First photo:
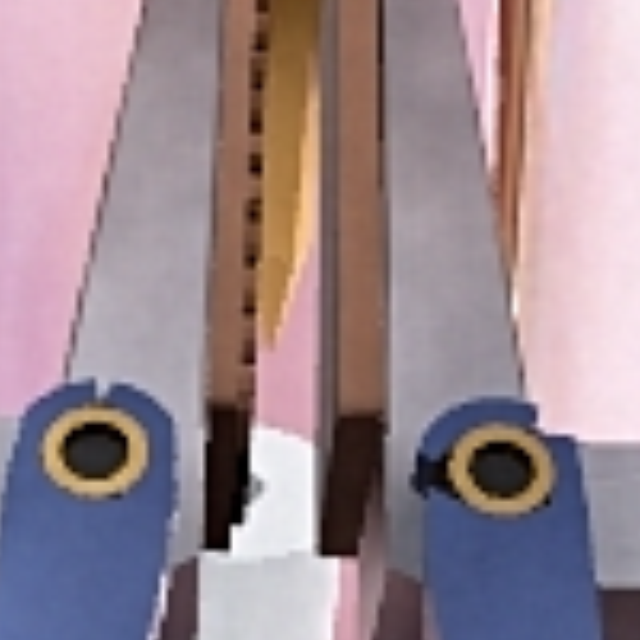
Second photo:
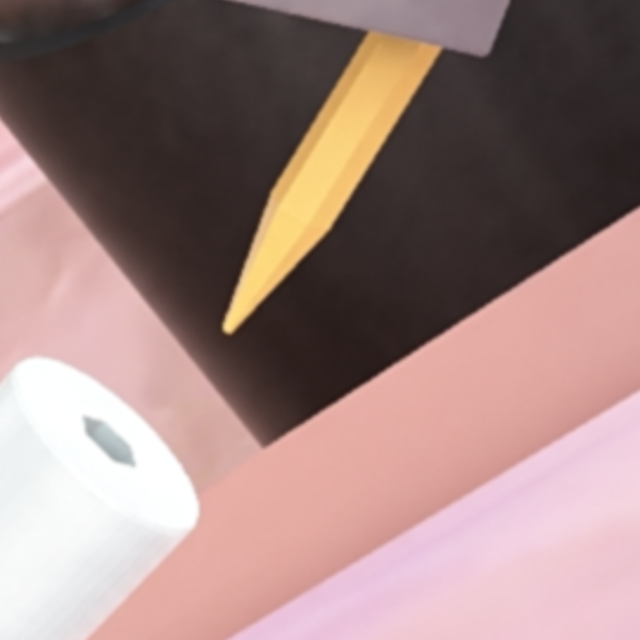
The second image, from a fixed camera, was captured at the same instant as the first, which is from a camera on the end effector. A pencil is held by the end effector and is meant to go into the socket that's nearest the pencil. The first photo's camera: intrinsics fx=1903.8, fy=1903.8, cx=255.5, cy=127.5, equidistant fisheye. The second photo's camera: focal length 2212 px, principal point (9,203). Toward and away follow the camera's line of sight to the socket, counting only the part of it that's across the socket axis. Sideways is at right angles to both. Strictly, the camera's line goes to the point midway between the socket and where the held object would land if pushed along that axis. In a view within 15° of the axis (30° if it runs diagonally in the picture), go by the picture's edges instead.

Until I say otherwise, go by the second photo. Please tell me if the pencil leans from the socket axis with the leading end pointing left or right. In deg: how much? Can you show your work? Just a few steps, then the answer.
Leading end at (226,330)
30 mm back along its center line: (388,66)
If it were straight, that would be at (441,99)
The difference has a component of 60.9 px left
At about 11.03 px/mm, that's 60.9 / 11.03 = 5.5 mm
Its rear end leans asin(5.5 / 30) = 11° that way, so its leading end points right
Answer: 11 degrees right

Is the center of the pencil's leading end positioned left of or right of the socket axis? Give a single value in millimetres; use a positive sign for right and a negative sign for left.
1.0

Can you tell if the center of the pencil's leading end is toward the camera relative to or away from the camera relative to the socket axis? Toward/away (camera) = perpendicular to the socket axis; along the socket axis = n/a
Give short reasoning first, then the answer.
The second photo: leading end at (226,330), socket at (109,441)
The first photo: leading end at (269,347), socket at (232,485)
Let g be the gap along the axis, d the offset away from the second photo's camera, and s the offset to the right in the second photo
s ≈ 1.0 mm
In the second photo it looks 15.4 mm out along the axis: 0.94 g + 0.35 d = 15.4
In the first photo it looks 2.8 mm across the axis (right is positive): -0.91 d + 0.42 s = 2.8
Solving: g = 17.4 mm, d = -2.6 mm
Answer: Toward

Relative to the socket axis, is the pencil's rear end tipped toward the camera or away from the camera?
Toward
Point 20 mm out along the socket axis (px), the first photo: (242,321)
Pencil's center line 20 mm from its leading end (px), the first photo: (280,190)
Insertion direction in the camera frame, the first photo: [-0.06, 0.90, 0.43]
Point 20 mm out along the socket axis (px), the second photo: (241,298)
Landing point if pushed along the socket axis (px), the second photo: (110,455)
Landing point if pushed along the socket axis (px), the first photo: (259,488)

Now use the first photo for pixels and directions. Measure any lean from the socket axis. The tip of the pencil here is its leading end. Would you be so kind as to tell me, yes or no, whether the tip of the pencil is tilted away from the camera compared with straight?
Yes

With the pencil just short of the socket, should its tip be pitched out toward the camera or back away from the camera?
Out toward the camera

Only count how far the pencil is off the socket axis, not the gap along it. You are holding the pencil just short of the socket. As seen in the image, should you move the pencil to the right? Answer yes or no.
No

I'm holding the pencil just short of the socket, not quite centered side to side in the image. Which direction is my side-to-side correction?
Leftward.
